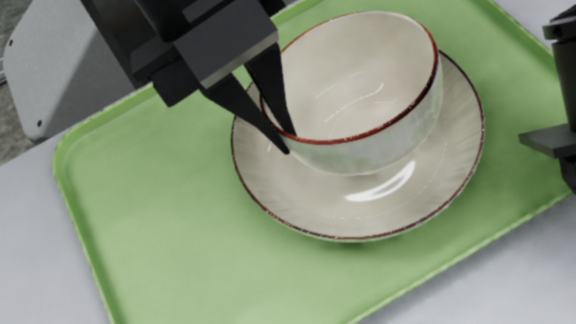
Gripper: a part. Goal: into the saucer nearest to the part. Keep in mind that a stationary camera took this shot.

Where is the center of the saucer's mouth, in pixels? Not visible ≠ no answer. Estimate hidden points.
x=351, y=123

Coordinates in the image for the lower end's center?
x=372, y=141

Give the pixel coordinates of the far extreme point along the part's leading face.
x=368, y=111

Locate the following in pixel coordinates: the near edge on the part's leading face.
x=376, y=174

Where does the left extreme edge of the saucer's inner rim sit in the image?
x=233, y=142

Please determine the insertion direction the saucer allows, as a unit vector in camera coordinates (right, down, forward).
[0.24, 0.53, 0.81]

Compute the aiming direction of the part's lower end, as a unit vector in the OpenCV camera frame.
[0.40, 0.64, 0.66]

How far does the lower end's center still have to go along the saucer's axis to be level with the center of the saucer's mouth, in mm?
8 mm

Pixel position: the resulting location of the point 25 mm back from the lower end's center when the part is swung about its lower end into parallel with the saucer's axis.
x=369, y=121

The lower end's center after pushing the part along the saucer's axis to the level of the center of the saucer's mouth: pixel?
x=373, y=147

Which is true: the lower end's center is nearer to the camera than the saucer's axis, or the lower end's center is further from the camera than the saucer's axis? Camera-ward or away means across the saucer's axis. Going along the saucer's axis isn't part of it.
Nearer

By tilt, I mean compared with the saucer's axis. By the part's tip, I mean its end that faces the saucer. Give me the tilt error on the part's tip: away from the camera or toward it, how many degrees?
Toward the camera, 11°

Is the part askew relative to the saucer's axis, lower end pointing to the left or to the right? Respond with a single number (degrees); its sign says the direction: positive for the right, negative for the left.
9

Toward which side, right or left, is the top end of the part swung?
left
